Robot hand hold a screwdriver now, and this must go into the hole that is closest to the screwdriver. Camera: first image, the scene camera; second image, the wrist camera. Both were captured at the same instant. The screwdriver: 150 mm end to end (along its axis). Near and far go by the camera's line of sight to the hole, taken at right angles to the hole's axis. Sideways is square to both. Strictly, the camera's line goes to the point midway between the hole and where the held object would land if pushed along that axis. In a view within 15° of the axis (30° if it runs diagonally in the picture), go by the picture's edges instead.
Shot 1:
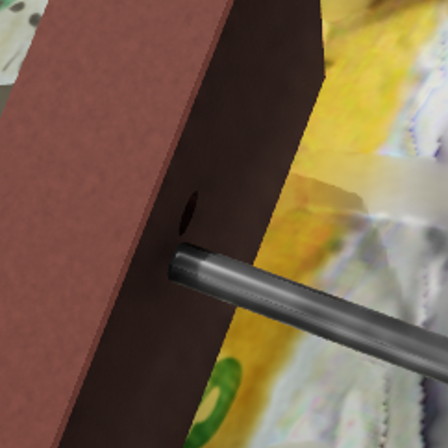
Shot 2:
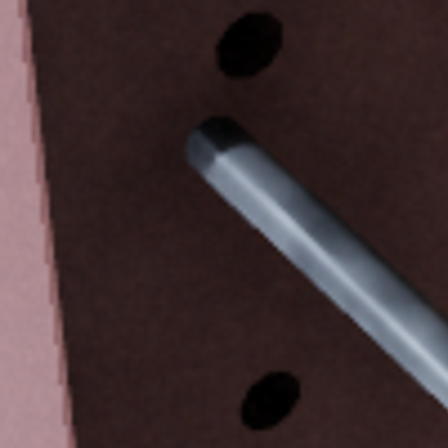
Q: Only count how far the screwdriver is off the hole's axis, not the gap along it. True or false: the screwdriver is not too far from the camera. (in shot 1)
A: True
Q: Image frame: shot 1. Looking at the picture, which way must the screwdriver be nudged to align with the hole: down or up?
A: Up
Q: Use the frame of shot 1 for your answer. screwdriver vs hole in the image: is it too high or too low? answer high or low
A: low
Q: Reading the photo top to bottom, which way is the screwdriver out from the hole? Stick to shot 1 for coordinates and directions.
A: Toward the bottom
